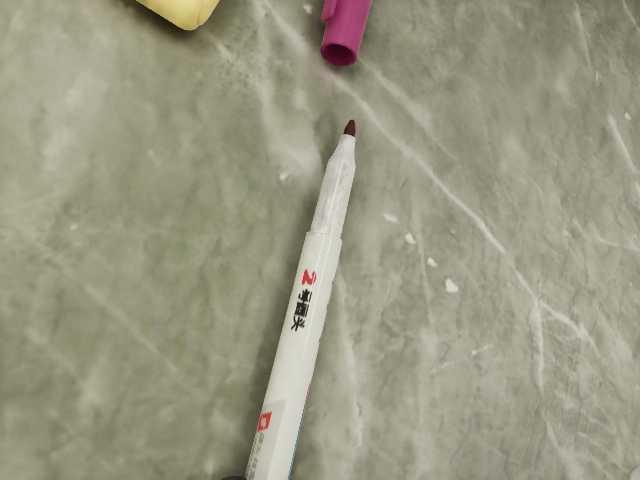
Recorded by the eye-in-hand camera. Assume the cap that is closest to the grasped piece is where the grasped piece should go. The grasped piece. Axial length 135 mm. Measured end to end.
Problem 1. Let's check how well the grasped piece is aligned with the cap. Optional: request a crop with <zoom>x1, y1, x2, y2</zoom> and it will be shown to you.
<zoom>240, 10, 500, 270</zoom>
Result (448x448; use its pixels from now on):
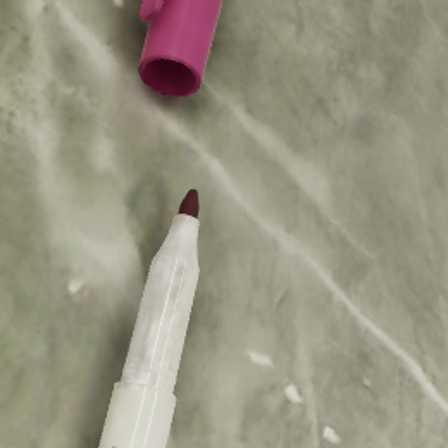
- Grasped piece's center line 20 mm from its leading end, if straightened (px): (167, 302)
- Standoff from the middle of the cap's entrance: 17.6 mm
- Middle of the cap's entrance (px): (169, 77)

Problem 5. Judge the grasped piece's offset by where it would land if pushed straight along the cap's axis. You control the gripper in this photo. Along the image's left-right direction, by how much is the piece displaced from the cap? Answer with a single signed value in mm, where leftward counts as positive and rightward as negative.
-8.4 mm

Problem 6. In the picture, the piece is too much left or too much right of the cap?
Too much right
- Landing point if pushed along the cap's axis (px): (216, 95)
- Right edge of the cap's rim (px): (196, 84)

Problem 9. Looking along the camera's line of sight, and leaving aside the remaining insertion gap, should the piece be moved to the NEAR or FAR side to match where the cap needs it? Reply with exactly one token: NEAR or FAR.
NEAR

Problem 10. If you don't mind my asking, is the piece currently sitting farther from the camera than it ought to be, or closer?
farther
